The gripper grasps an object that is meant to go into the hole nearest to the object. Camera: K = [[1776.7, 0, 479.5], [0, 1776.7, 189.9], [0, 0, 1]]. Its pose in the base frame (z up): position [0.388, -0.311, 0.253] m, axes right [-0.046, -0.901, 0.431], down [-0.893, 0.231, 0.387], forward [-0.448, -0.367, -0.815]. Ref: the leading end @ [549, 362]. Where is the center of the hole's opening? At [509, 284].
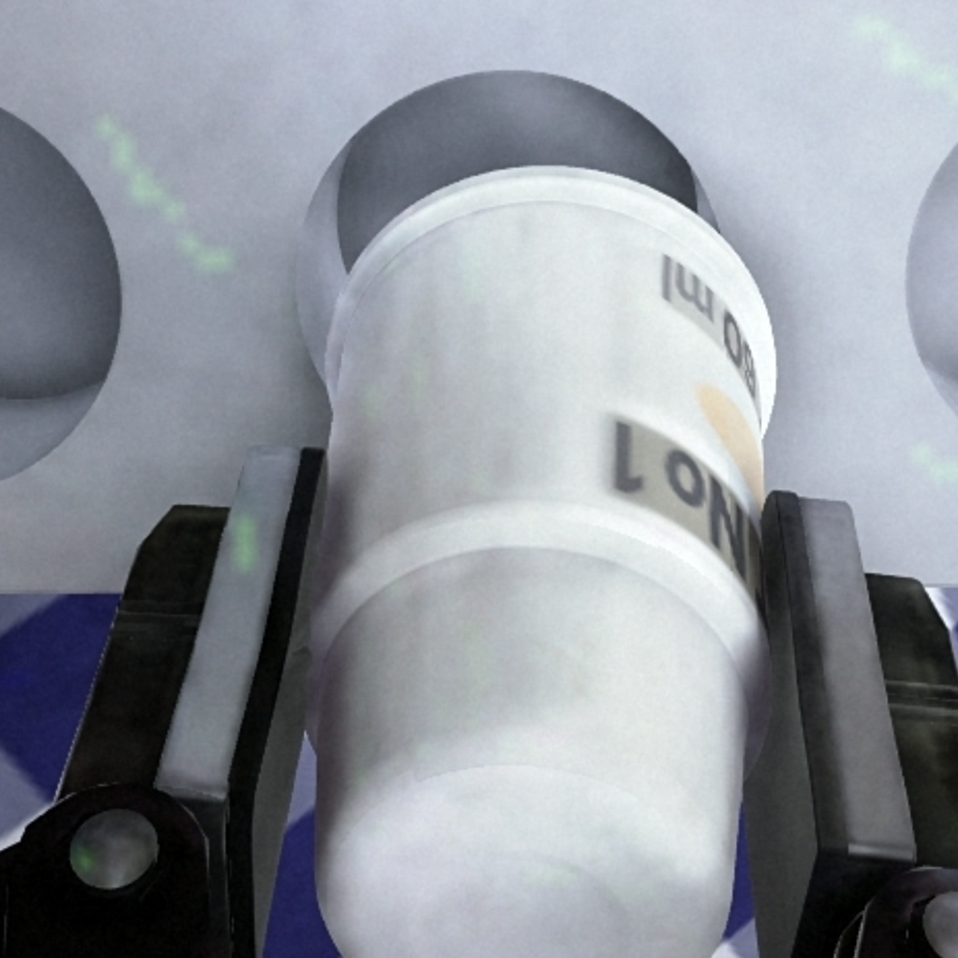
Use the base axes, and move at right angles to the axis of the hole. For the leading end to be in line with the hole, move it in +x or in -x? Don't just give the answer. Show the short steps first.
Move right ≈ -4.4 mm, along [-0.03, -0.88, 0.47]
Move down in the image ≈ -5.9 mm, along [-0.96, 0.16, 0.24]
x: -4.4 × -0.03 + -5.9 × -0.96 = 5.8 mm
=> +x
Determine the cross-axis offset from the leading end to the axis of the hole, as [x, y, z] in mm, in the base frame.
[5.8, 2.9, -3.5]
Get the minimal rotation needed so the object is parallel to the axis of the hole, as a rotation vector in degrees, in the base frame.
[2, 14, -8]
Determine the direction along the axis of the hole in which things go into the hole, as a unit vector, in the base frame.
[-0.29, -0.44, -0.85]
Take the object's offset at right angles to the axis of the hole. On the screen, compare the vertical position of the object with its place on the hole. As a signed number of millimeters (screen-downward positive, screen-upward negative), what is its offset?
+5.9 mm
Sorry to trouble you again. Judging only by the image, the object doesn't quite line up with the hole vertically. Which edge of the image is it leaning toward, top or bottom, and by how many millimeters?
Bottom, 5.9 mm
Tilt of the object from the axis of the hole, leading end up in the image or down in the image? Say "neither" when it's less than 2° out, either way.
up
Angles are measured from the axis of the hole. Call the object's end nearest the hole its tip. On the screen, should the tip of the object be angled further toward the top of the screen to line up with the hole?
No
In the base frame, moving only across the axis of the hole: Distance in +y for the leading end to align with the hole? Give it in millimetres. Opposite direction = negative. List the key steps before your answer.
Move right ≈ -4.4 mm, along [-0.03, -0.88, 0.47]
Move down in the image ≈ -5.9 mm, along [-0.96, 0.16, 0.24]
y: -4.4 × -0.88 + -5.9 × 0.16 = 2.9 mm
=> 2.9
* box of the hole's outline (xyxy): [295, 70, 725, 490]
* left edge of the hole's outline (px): [295, 282]
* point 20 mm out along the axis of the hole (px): [504, 331]
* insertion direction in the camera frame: [0.04, -0.17, 0.98]
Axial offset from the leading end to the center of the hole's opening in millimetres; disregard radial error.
Unclear from nearly end-on: probably 0 to 13 mm. A look from the side would settle it.
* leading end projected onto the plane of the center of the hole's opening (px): [550, 338]
